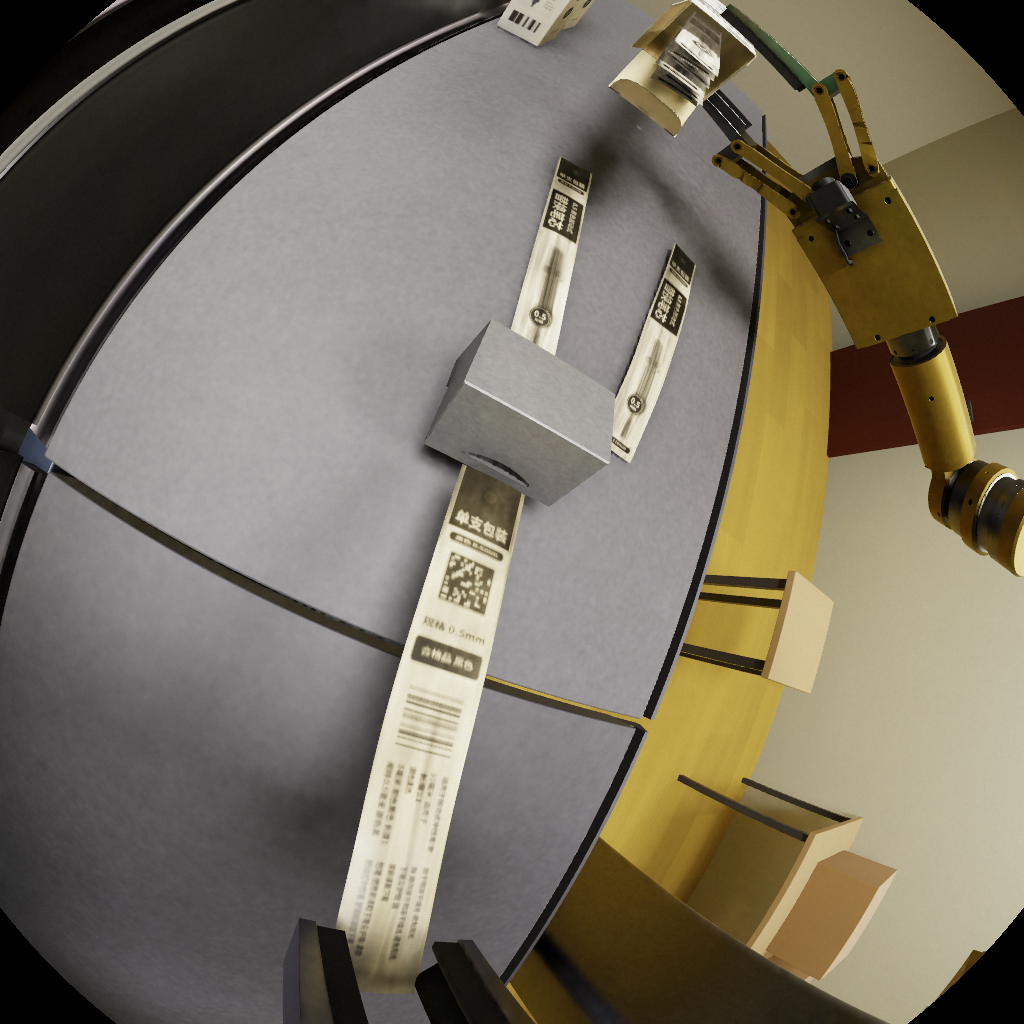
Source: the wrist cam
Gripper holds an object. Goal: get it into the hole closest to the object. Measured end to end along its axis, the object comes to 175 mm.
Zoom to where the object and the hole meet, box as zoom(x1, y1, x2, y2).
zoom(280, 290, 730, 740)
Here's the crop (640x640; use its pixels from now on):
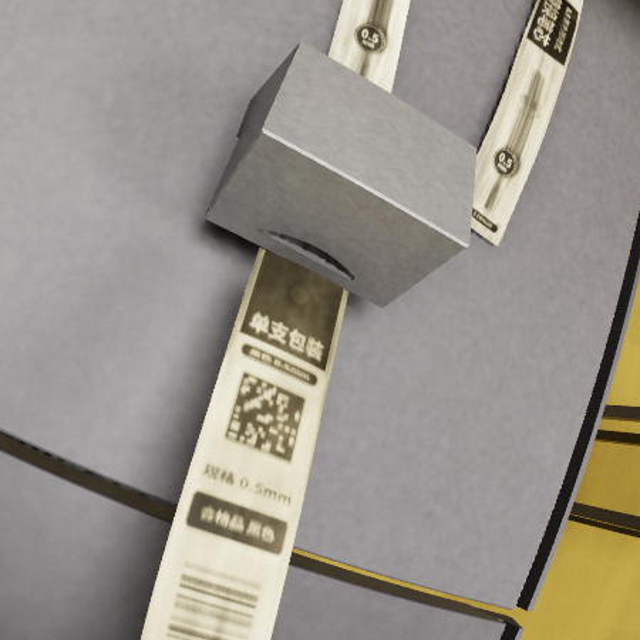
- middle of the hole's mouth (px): [309, 251]
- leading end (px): [306, 269]
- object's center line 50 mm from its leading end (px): [258, 449]
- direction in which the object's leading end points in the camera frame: [0.19, -0.81, 0.55]
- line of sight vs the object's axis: 53°
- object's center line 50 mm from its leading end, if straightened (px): [255, 450]
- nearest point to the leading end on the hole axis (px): [301, 282]
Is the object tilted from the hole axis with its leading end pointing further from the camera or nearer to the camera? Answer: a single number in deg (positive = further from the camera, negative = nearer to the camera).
1
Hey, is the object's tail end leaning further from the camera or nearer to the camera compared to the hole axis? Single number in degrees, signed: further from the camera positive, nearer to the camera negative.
-1
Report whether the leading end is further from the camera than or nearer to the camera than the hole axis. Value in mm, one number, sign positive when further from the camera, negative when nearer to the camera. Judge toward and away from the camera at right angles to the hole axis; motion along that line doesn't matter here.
-6.3
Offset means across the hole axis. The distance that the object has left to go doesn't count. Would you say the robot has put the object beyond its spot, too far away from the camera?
No
